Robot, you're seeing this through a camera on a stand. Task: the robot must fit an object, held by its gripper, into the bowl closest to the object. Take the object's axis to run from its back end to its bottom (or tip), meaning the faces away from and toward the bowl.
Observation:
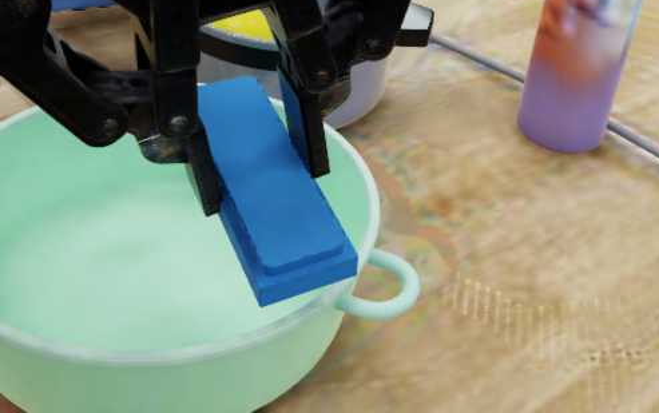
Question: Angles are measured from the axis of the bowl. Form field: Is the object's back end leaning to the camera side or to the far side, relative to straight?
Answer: The back end leans 6° to the camera side.

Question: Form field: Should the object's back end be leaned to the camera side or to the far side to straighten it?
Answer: The back end should be leaned 6° to the far side.

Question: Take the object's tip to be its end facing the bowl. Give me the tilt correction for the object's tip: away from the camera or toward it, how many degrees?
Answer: Toward the camera, 6°

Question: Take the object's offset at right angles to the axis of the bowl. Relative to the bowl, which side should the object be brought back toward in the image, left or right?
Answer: Left

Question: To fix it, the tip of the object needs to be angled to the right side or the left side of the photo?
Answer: It needs to be angled to the left side.

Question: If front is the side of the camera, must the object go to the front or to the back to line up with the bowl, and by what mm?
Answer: To the back, 23 mm.
